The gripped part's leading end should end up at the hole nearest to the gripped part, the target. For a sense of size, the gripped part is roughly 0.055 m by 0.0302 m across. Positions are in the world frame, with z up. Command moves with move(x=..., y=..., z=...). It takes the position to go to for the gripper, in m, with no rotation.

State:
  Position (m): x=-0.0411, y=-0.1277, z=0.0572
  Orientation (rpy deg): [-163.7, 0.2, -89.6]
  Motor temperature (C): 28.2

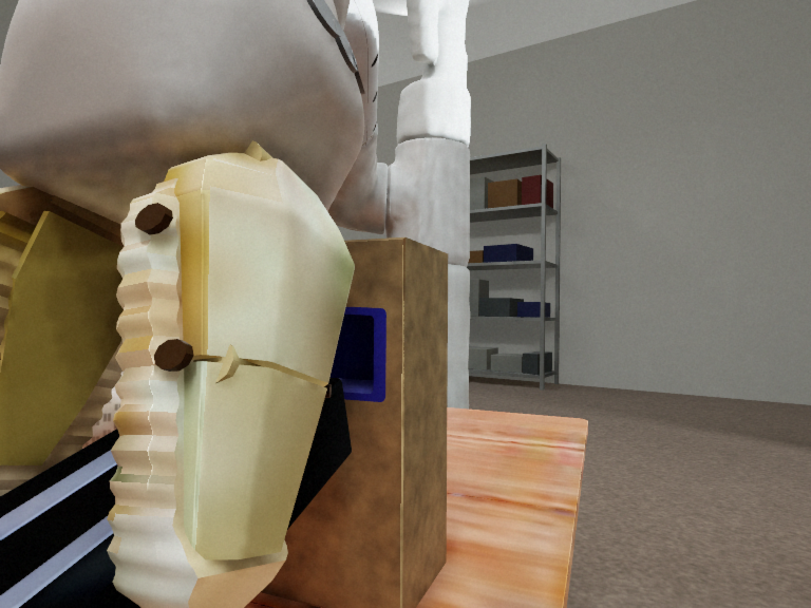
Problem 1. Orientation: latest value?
[-163.7, 0.2, -89.6]

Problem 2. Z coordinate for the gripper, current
0.0572

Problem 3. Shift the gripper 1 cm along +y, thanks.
move(x=-0.0411, y=-0.1177, z=0.0572)
